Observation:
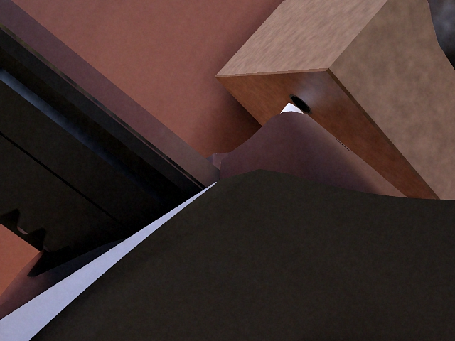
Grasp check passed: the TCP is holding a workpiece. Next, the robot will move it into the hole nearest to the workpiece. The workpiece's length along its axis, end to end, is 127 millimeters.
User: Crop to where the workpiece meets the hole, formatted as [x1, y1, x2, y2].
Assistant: [250, 60, 350, 160]
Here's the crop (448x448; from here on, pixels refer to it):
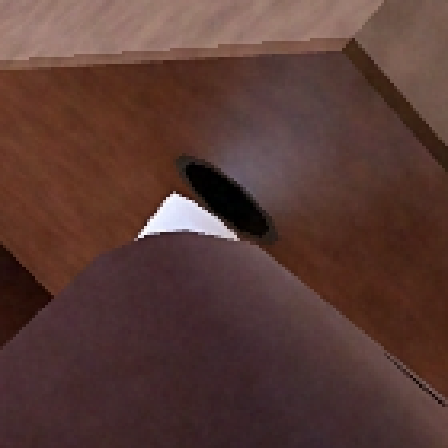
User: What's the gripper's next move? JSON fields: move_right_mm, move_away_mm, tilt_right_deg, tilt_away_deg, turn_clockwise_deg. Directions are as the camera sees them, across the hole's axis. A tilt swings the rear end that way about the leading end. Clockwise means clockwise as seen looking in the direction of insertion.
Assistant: {"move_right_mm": 0.1, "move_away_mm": -2.4, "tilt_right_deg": -4, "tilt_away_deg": -5, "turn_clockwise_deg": 0}
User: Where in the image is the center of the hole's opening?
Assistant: (226, 200)
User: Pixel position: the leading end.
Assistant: (206, 221)
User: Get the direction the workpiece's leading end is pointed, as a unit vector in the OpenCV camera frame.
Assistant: [0.61, -0.79, 0.02]
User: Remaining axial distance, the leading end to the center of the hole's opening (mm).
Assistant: 1 mm
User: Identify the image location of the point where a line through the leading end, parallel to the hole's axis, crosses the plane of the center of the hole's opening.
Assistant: (217, 209)
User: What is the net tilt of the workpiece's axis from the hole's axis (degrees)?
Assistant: 6
